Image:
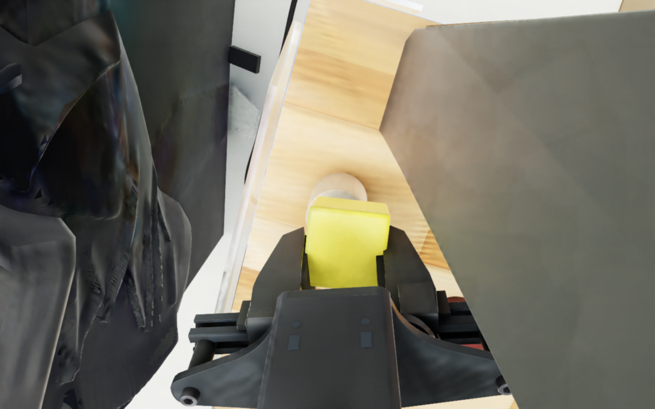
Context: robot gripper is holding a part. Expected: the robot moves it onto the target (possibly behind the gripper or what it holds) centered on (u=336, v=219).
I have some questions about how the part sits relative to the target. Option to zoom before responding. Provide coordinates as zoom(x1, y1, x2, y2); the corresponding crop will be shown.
zoom(260, 140, 430, 310)
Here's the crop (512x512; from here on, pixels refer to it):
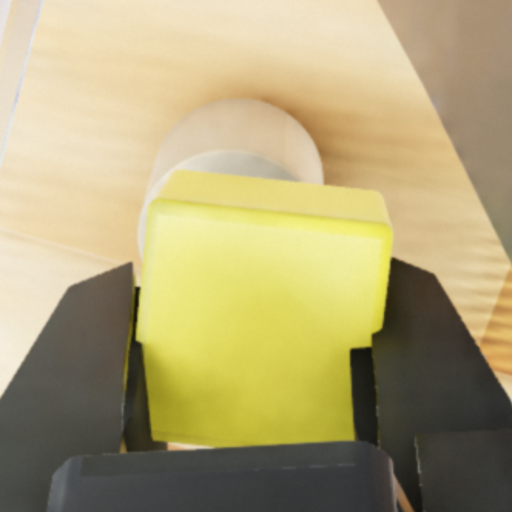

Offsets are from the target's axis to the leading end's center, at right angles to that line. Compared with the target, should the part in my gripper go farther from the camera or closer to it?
It should go farther from the camera.

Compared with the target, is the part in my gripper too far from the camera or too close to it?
It's too close to the camera.

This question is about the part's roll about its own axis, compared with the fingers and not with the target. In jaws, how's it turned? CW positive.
+10°

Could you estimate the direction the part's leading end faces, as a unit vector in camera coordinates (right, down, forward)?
[0.08, -0.15, 0.98]

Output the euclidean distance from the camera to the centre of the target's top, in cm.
22.1 cm

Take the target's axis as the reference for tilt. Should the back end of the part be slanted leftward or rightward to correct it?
It should be slanted rightward.

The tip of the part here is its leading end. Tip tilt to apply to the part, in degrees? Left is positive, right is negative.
+2°

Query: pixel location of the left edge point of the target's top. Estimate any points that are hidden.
[136, 232]

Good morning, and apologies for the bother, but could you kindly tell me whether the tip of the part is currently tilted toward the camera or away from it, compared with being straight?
Away

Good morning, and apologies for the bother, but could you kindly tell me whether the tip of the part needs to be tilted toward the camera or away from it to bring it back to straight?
Toward

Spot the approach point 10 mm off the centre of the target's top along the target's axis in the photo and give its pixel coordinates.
[228, 264]

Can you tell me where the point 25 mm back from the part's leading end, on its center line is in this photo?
[258, 329]

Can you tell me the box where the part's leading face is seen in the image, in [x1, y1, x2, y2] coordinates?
[151, 166, 384, 400]

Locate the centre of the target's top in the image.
[231, 240]

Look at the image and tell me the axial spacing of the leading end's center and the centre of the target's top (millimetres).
20.3 mm

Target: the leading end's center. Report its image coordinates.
[265, 284]

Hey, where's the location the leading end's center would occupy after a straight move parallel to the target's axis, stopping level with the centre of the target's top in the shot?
[268, 232]

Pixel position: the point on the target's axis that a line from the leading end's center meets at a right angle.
[225, 292]

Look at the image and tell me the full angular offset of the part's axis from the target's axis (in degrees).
10 degrees
